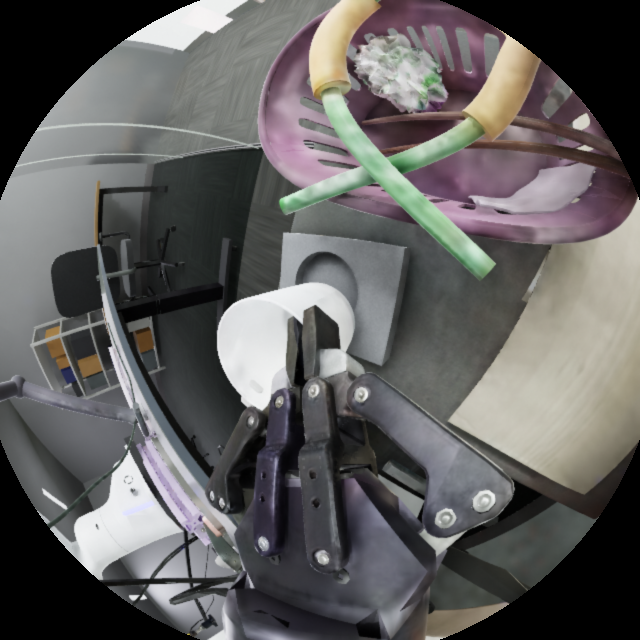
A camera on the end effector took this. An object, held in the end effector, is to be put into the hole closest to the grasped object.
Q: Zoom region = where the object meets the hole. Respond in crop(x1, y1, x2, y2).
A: crop(190, 180, 440, 430)
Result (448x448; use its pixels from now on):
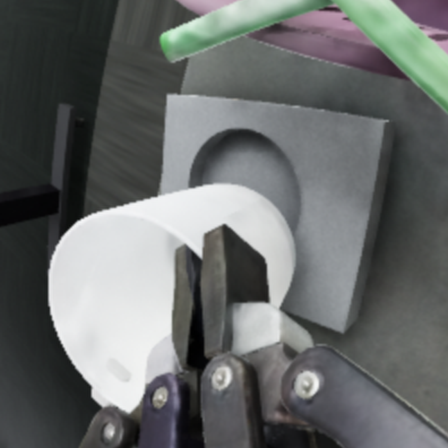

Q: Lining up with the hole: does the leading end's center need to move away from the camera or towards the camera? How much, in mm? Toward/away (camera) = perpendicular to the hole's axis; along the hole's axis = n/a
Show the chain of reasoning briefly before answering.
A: Leading end at (229, 250), hole at (240, 196)
Gap along the axis ≈ 13.3 mm
Pushed straight in, it lands at (245, 244)
Its miss has a component of 10.0 px away from the camera
Scale that way ≈ 1.63 px/mm
Offset = 10.0 / 1.63 = 6.1 mm
Final answer: 6.1 mm towards

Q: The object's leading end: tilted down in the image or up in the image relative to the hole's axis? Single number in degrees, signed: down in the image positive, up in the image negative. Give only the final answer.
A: -6

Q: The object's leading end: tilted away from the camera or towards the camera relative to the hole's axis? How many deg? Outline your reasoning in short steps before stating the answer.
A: Leading end at (229, 250)
50 mm back along its center line: (182, 288)
If it were straight, that would be at (154, 282)
The difference has a component of 21.3 px towards the camera
At about 1.73 px/mm, that's 21.3 / 1.73 = 12.3 mm
Its tail end leans asin(12.3 / 50) = 14° that way, so its leading end points away from the camera
Final answer: 14 deg away
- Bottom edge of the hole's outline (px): (261, 261)
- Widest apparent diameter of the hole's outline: 136 px
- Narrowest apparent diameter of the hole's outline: 109 px
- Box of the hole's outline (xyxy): [188, 128, 300, 261]
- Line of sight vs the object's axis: 27 deg
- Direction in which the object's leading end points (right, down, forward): [0.34, -0.28, 0.90]
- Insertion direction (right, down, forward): [0.58, -0.25, 0.78]
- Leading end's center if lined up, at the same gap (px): (223, 200)
